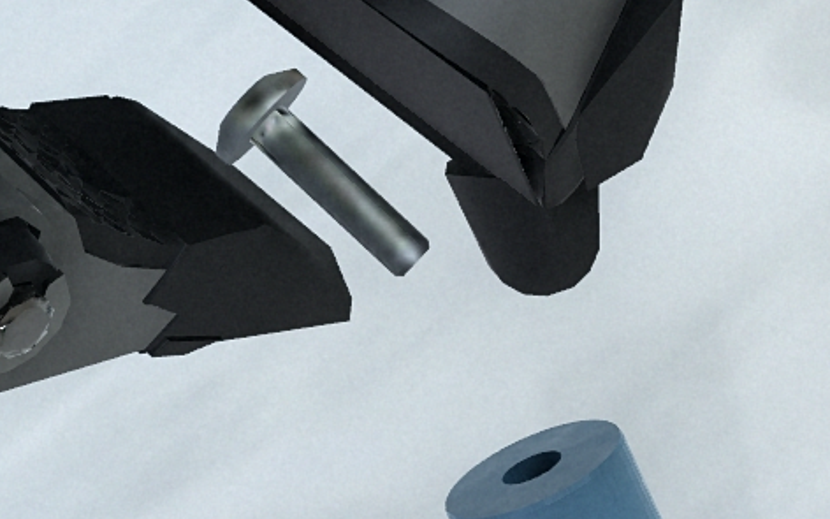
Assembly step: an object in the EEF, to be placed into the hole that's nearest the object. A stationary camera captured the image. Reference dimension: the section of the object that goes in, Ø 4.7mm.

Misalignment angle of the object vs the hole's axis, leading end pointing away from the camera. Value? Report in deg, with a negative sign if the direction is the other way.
-10
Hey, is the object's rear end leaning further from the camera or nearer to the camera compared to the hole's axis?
further
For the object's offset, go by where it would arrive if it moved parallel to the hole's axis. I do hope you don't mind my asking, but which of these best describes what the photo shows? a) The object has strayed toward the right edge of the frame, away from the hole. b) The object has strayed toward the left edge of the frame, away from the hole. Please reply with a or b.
b
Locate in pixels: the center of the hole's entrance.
(531, 467)
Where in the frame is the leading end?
(416, 262)
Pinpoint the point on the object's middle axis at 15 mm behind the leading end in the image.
(303, 156)
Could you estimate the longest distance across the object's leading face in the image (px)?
49
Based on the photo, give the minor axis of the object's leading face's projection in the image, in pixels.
1
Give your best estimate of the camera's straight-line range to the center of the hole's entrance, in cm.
15.6 cm
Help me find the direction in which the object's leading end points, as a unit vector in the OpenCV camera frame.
[0.73, 0.68, 0.02]
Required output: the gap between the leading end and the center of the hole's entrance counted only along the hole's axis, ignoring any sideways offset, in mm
23.8
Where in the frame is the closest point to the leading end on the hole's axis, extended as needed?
(431, 256)
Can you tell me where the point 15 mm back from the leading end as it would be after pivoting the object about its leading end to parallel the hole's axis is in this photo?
(349, 122)
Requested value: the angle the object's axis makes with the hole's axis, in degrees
24
